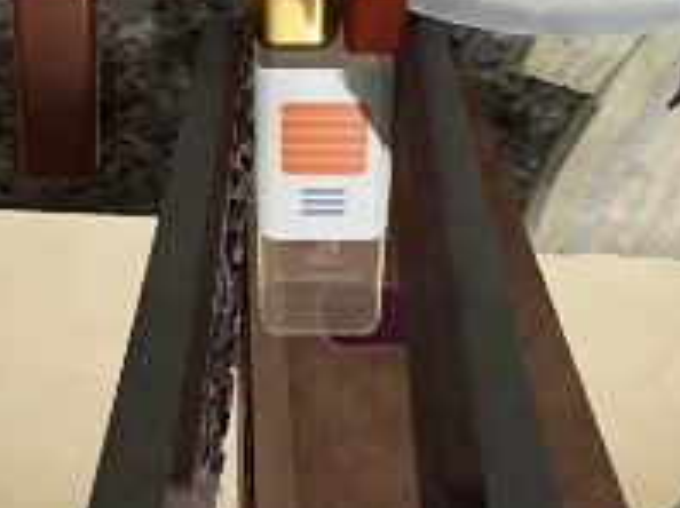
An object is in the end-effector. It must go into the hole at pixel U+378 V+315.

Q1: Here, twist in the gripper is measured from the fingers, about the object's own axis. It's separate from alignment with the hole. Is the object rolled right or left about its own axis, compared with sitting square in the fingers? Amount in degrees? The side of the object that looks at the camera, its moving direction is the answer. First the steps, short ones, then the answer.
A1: Across its leading end, its midline runs from (264, 313) to (375, 313)
Square in the fingers, that would run from (264, 313) to (375, 314)
So it's rolled about 1° right
So: Right, 1°
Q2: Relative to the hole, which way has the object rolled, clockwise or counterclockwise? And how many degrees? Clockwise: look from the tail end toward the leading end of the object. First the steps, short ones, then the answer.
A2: Across its leading end, its midline runs from (264, 313) to (375, 313)
Matched to the hole, that would run from (264, 319) to (374, 308)
So it's rolled about 6° clockwise
So: Clockwise, 6°
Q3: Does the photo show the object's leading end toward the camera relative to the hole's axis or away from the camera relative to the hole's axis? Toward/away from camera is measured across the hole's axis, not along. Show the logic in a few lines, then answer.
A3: Leading end at (319, 313), hole at (378, 315)
Gap along the axis ≈ 15.5 mm
Pushed straight in, it lands at (307, 362)
Its miss has a component of 71.0 px toward the camera
Scale that way ≈ 5.11 px/mm
Offset = 71.0 / 5.11 = 13.9 mm
So: Toward
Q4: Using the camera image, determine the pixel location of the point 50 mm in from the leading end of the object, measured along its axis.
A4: (324, 90)
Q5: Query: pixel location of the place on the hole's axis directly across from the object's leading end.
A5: (394, 266)
